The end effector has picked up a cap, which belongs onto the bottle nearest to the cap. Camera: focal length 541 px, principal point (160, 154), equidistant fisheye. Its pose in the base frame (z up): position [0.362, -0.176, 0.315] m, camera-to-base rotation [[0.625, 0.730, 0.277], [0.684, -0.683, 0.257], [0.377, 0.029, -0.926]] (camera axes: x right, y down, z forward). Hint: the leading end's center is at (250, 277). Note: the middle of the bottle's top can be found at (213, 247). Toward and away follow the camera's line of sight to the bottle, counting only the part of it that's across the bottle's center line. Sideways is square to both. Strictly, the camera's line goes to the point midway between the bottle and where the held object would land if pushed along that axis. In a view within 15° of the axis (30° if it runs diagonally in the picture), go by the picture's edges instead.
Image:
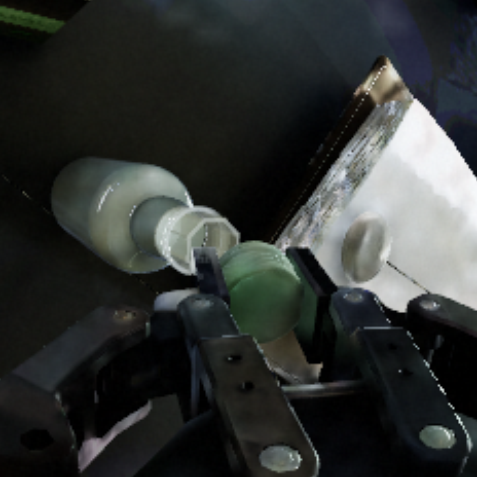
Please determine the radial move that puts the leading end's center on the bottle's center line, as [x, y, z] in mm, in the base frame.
[-10.6, 0.3, 0.0]

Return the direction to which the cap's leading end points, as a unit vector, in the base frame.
[0.10, 0.38, -0.92]

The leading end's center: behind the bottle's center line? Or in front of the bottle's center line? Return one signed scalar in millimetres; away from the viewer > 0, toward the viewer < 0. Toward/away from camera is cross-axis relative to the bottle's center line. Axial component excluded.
10

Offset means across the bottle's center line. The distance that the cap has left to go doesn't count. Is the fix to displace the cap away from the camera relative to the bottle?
No

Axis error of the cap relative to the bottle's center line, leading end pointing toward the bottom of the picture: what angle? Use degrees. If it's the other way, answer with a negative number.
-18.5

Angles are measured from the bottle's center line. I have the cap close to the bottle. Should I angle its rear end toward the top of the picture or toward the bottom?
Top

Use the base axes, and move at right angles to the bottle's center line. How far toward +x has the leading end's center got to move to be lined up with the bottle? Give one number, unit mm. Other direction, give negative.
-11

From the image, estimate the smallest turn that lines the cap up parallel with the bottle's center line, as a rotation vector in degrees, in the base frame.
[-23, 6, 0]

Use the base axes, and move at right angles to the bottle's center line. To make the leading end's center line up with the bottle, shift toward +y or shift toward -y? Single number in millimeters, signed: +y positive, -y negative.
0

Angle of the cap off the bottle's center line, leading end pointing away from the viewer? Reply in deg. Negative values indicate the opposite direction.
14.3

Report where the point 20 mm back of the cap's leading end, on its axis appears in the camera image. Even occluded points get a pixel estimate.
(263, 308)

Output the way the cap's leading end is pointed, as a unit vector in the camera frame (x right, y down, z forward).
[-0.02, -0.22, 0.98]

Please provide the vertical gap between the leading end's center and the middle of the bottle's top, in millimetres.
12 mm

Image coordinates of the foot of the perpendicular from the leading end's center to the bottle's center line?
(232, 254)

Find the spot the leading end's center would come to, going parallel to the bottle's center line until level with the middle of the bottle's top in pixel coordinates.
(231, 269)

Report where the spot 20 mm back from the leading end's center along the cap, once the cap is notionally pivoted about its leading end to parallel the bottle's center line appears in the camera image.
(287, 293)
